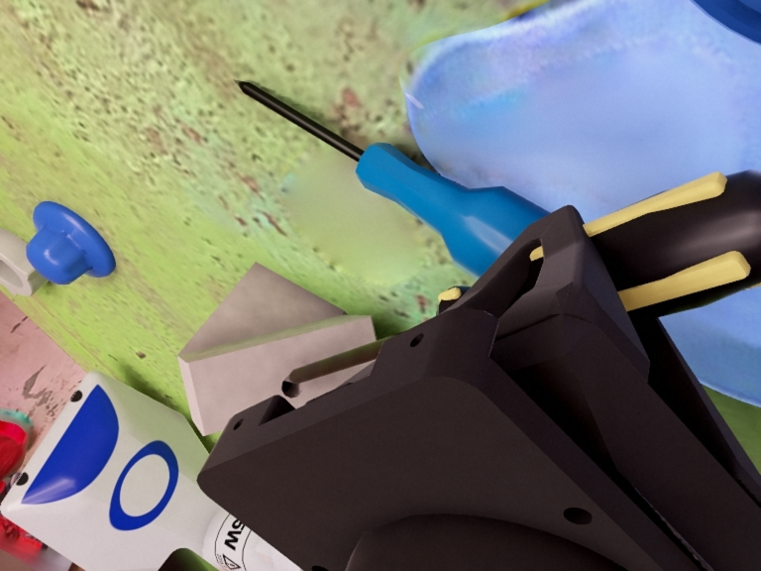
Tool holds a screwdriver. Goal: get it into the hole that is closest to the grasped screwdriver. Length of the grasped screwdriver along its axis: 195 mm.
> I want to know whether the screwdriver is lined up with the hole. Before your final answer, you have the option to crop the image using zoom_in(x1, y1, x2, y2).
zoom_in(240, 330, 350, 440)
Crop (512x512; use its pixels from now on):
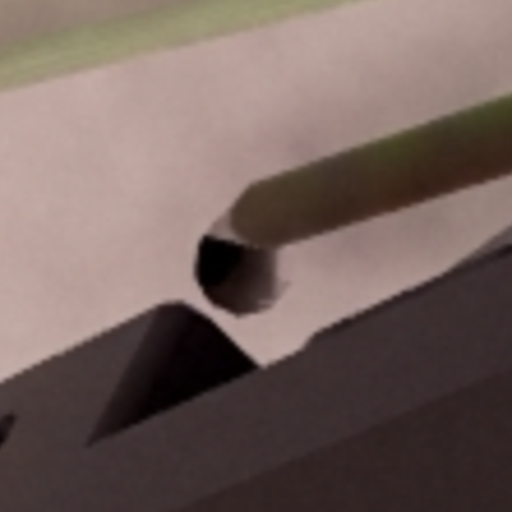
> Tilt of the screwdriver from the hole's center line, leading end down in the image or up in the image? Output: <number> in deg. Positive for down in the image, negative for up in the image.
14
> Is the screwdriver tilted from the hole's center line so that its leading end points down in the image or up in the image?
down
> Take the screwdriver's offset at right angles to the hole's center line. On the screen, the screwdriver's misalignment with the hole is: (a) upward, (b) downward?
(a) upward
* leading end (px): (205, 235)
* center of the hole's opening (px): (244, 263)
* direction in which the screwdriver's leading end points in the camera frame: [-0.62, 0.26, 0.74]
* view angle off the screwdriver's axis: 33 degrees
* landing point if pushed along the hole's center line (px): (190, 228)
